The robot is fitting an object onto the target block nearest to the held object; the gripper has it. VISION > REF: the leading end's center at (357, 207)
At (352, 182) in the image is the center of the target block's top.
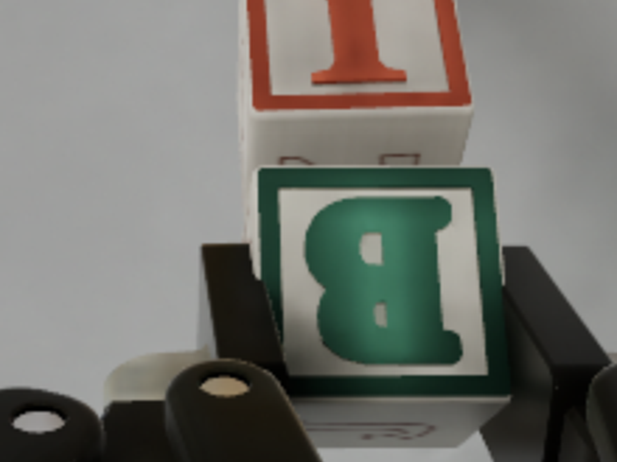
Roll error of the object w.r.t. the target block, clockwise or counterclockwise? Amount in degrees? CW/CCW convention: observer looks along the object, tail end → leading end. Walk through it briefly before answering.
Across its leading end, its midline runs from (245, 207) to (469, 206)
Matched to the target block, that would run from (244, 208) to (470, 205)
So it's rolled about 2° clockwise
Answer: 2° clockwise
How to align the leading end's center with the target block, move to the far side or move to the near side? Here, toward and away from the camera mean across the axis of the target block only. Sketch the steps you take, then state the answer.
Leading end at (357, 207), target block at (352, 182)
Gap along the axis ≈ 8.2 mm
Pushed straight on, it lands at (351, 159)
Its miss has a component of 22.4 px to the near side
Scale that way ≈ 4.39 px/mm
Offset = 22.4 / 4.39 = 5.1 mm
Answer: Far side
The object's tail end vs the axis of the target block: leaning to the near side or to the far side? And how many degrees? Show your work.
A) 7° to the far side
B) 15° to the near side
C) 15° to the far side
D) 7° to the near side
If it were straight, the object would be seen about 54° from end-on
It's seen about 69° from end-on
Its tail end leans 69 - 54 = 15° to the far side, so its leading end points to the near side
Answer: C
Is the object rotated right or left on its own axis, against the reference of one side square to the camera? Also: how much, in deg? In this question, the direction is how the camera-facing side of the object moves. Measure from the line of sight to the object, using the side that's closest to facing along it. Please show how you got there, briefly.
Across its leading end, its midline runs from (245, 207) to (469, 206)
Square to the camera, that would run from (245, 213) to (472, 200)
So it's rolled about 9° right
Answer: 9° right
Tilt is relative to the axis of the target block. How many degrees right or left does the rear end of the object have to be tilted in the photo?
3° right.
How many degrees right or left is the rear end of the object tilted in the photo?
3° left.
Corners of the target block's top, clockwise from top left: (248, 113), (478, 107), (444, 242), (243, 246)
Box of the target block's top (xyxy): [243, 107, 478, 246]
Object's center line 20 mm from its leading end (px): (364, 350)
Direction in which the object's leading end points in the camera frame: [0.00, -0.95, 0.32]
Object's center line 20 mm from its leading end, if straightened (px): (371, 333)
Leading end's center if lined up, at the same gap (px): (357, 228)
